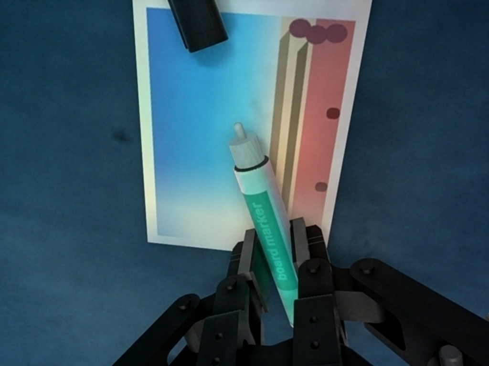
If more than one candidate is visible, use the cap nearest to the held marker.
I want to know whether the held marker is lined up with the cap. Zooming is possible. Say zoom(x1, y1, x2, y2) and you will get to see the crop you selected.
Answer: zoom(80, 0, 310, 230)
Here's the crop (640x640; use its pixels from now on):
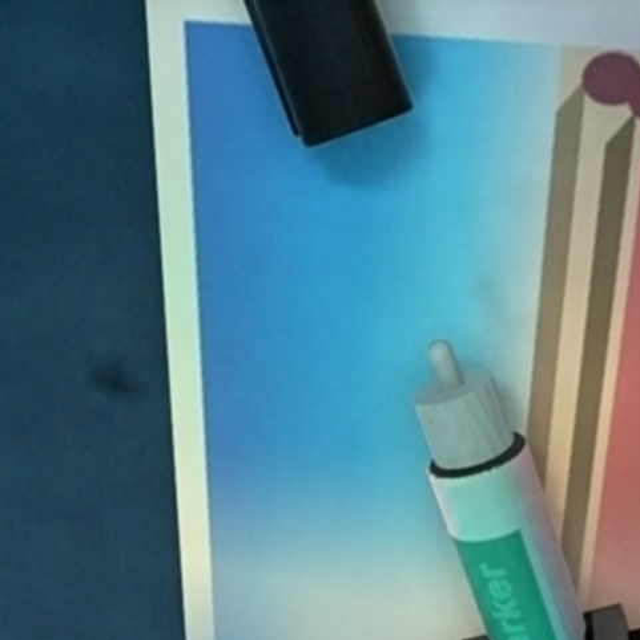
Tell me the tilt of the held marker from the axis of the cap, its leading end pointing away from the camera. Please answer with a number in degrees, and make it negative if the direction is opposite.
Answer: -2.8
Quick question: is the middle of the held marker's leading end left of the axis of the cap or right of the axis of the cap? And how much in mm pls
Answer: 0 mm
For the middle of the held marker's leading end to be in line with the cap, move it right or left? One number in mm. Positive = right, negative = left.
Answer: 0
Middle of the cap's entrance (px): (360, 129)
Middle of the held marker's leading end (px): (436, 339)
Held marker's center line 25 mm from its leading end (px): (487, 487)
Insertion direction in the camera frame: [-0.32, -0.88, -0.36]
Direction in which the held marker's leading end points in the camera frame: [-0.31, -0.86, -0.41]
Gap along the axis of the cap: 30 mm
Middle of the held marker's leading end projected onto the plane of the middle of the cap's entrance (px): (363, 128)
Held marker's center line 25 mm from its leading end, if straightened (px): (489, 490)
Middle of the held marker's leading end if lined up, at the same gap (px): (431, 332)
